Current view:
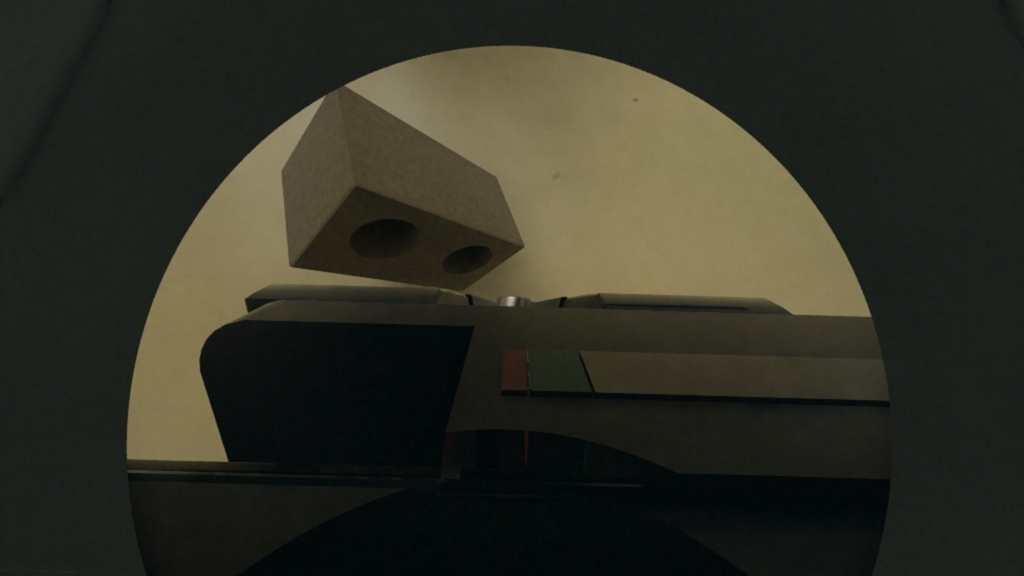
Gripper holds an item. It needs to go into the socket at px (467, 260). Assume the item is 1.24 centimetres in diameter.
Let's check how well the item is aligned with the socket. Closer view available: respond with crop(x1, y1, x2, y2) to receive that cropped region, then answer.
crop(400, 180, 590, 370)
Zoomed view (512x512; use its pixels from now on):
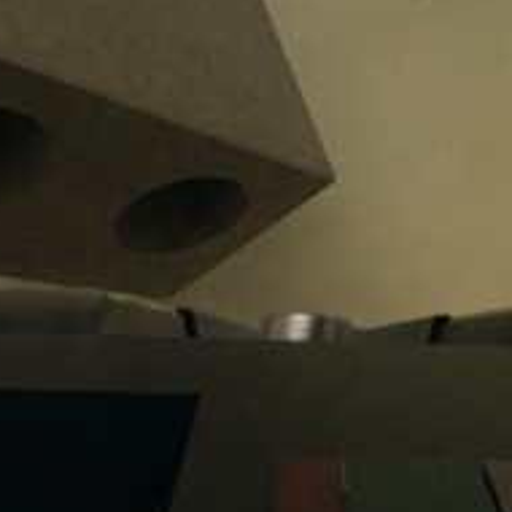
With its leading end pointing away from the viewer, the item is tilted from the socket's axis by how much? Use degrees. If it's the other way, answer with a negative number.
-13
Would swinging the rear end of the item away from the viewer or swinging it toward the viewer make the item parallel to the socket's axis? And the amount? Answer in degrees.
13° toward
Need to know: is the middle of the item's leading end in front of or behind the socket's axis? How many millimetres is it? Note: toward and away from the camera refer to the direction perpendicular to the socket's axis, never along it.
11.7 mm behind
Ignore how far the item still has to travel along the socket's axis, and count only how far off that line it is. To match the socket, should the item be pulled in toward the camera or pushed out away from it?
Pulled in
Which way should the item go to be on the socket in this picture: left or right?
left
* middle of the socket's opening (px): (182, 217)
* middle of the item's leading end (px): (306, 319)
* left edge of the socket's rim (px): (115, 239)
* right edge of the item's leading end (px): (354, 320)
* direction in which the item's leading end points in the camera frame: [0.02, -0.99, 0.16]
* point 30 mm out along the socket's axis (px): (257, 448)
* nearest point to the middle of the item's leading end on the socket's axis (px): (214, 315)
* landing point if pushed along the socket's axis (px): (273, 230)
